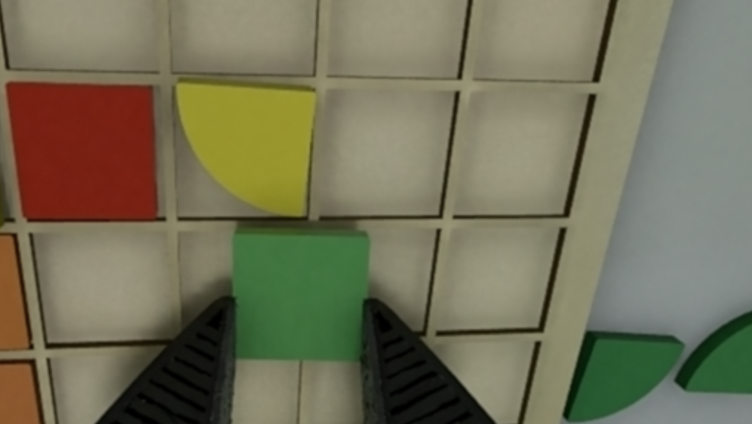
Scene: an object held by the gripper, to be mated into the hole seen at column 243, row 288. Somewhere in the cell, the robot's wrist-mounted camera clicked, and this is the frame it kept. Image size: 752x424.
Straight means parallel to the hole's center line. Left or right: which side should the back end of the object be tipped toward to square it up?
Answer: Right
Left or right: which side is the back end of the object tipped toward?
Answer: Left
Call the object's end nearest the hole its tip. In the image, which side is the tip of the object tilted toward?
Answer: Right
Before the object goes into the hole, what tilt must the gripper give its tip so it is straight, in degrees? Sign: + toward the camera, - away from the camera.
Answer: +5.9°
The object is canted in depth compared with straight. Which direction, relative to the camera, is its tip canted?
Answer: Away from the camera
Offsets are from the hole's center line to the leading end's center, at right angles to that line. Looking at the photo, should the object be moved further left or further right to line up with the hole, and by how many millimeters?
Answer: Further left, 11.6 mm
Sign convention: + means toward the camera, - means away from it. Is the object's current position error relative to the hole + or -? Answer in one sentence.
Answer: The error is +.
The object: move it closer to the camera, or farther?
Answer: Farther
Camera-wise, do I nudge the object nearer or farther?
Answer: farther
